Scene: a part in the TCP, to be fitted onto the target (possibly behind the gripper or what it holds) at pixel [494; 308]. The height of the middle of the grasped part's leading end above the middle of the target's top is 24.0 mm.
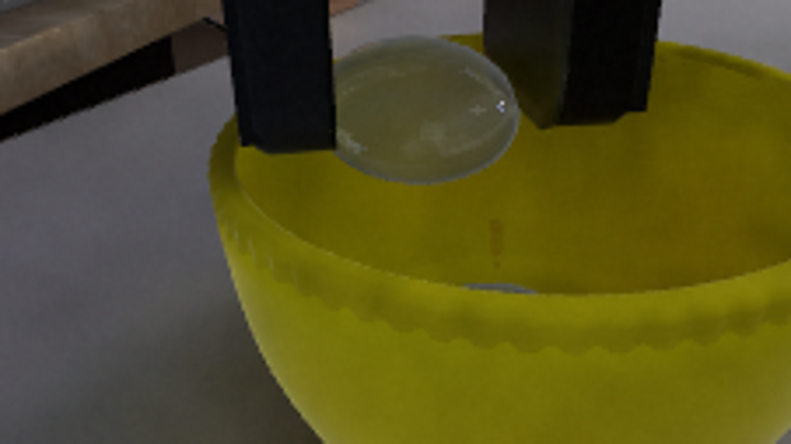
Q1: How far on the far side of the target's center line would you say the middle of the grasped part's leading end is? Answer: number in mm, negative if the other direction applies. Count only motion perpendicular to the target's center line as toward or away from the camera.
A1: -3.9
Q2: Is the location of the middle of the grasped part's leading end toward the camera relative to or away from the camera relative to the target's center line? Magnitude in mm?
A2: Toward, 3.9 mm
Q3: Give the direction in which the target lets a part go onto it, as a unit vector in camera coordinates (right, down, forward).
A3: [0.07, 0.86, 0.50]
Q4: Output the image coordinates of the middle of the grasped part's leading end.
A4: [413, 130]
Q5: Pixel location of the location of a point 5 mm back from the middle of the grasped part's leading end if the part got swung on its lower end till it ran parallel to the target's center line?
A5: [411, 79]
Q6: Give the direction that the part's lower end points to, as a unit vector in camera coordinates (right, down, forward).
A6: [0.02, 0.76, 0.64]
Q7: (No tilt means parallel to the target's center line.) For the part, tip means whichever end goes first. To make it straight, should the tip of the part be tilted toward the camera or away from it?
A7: The tip should be tilted 10° toward the camera.
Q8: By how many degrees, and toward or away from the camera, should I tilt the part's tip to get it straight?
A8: 10 degrees, toward the camera.
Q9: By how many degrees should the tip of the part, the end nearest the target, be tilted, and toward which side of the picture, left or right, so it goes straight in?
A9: 4° to the right
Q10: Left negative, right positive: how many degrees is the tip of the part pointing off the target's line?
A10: -4°
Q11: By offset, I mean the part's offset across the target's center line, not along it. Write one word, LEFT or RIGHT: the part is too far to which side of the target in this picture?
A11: LEFT
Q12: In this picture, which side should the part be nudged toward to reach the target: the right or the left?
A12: It should be nudged toward the right.
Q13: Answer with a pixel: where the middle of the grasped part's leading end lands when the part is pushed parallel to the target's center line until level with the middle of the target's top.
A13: [419, 328]
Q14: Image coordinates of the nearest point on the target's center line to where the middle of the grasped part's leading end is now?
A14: [501, 112]
